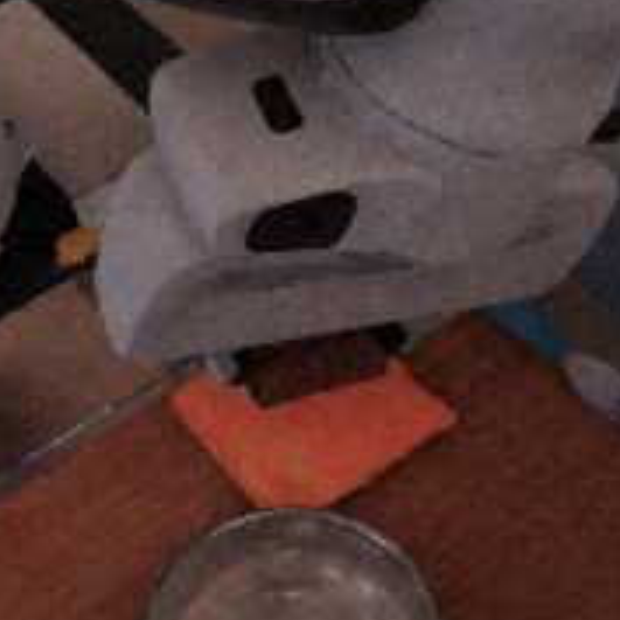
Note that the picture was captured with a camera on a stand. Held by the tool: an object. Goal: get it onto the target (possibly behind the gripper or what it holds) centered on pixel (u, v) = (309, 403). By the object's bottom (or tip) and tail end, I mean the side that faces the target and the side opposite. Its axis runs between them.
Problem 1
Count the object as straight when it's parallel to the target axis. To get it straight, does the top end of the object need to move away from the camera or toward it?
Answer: Toward
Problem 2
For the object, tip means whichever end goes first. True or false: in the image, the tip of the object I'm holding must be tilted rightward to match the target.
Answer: True
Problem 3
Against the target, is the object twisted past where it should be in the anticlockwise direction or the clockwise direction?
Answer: clockwise
